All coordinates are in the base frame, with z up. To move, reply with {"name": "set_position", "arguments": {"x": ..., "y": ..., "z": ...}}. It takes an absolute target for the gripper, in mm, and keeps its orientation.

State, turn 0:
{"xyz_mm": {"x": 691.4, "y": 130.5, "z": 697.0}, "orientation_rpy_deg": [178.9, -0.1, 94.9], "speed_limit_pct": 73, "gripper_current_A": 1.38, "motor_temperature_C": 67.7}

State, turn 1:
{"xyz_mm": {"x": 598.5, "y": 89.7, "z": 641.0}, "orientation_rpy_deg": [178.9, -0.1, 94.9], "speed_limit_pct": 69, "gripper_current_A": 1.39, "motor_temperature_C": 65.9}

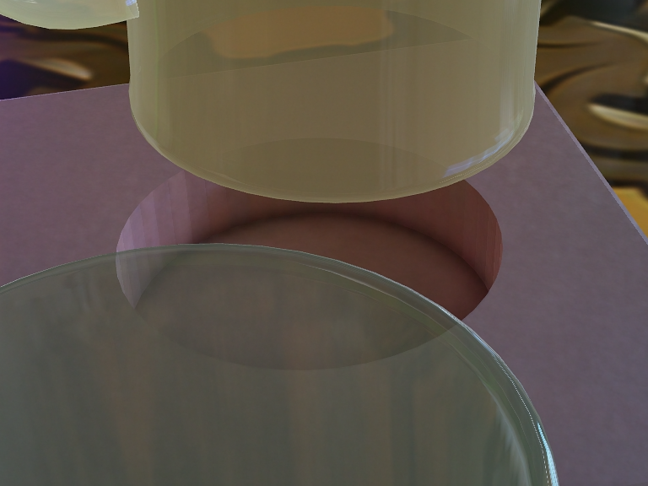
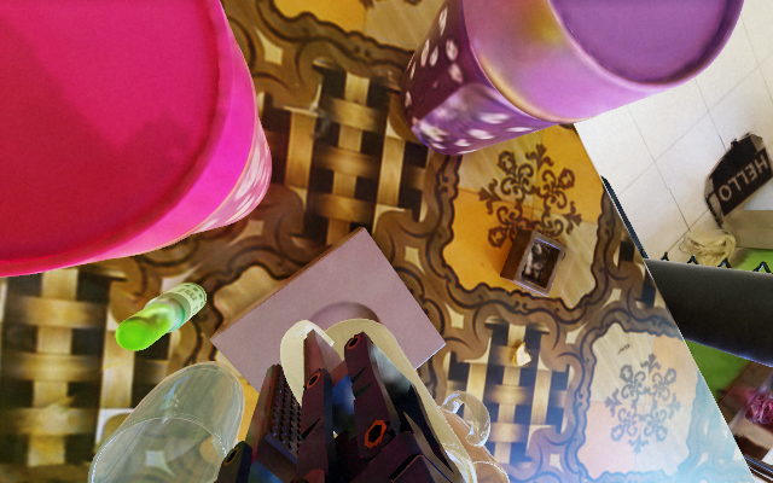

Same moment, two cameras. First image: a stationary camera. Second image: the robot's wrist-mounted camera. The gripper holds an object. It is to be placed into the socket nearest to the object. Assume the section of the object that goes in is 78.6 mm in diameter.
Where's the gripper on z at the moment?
641.0
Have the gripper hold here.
{"name": "set_position", "arguments": {"x": 598.5, "y": 89.7, "z": 641.0}}
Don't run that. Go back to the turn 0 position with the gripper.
{"name": "set_position", "arguments": {"x": 691.4, "y": 130.5, "z": 697.0}}
